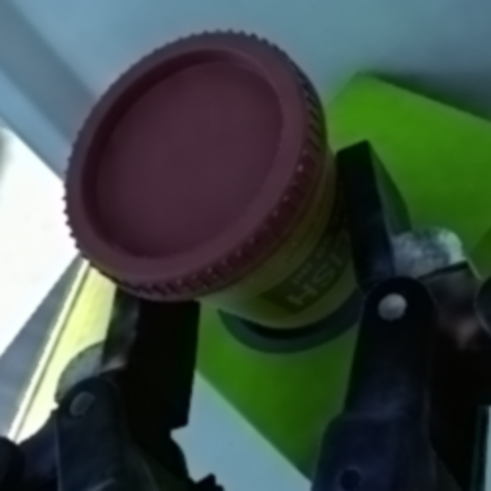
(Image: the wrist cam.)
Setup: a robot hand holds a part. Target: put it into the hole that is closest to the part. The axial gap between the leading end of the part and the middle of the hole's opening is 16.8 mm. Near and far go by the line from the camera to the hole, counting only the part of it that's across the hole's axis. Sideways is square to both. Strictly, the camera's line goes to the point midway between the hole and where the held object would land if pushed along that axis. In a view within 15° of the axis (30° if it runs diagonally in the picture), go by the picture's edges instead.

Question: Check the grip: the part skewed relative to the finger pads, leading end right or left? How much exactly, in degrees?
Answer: Right, 1°

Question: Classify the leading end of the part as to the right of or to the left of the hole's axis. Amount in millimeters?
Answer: Right, 0.2 mm

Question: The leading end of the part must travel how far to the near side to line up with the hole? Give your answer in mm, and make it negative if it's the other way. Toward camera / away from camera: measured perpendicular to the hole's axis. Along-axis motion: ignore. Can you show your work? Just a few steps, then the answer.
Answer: Leading end at (294, 248), hole at (302, 260)
Gap along the axis ≈ 16.8 mm
Pushed straight in, it lands at (325, 287)
Its miss has a component of 35.9 px to the near side
Scale that way ≈ 3.16 px/mm
Offset = 35.9 / 3.16 = 11.4 mm
So: -11.4

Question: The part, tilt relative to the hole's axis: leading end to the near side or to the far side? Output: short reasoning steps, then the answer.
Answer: Leading end at (294, 248)
50 mm back along its center line: (179, 148)
If it were straight, that would be at (178, 104)
The difference has a component of 30.1 px to the near side
At about 3.13 px/mm, that's 30.1 / 3.13 = 9.6 mm
Its tail end leans asin(9.6 / 50) = 11° that way, so its leading end points to the far side
So: Far side

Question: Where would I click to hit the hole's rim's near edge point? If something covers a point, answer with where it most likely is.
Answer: (346, 314)

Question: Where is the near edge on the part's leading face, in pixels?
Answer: (342, 305)

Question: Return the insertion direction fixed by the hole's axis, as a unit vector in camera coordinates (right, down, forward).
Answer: [0.46, 0.65, 0.60]

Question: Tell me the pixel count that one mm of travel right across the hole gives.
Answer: 4.1

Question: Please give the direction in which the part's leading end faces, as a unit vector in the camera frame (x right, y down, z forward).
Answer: [0.44, 0.49, 0.75]

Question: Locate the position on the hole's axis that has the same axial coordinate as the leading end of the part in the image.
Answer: (271, 221)
